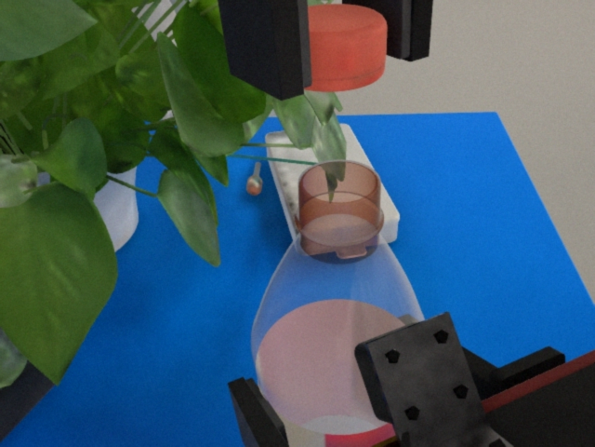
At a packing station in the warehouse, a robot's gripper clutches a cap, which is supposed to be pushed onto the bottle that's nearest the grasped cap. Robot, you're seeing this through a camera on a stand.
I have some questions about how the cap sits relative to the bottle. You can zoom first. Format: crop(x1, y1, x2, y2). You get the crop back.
crop(190, 0, 460, 270)
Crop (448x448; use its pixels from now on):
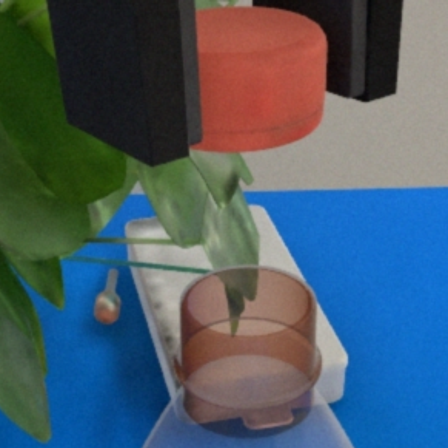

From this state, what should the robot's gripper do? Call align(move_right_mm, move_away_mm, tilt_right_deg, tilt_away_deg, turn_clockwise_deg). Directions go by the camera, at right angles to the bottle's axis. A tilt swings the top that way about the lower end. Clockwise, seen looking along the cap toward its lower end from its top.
align(2.5, -5.2, 1, -2, 0)
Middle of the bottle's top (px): (247, 300)
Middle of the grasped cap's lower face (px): (234, 118)
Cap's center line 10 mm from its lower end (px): (233, 59)
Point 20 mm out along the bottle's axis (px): (249, 203)
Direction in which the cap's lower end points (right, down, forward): [0.05, 0.82, 0.57]

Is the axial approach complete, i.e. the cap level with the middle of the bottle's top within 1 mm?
No
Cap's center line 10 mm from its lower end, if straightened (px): (234, 60)
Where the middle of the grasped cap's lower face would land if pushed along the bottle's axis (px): (234, 285)
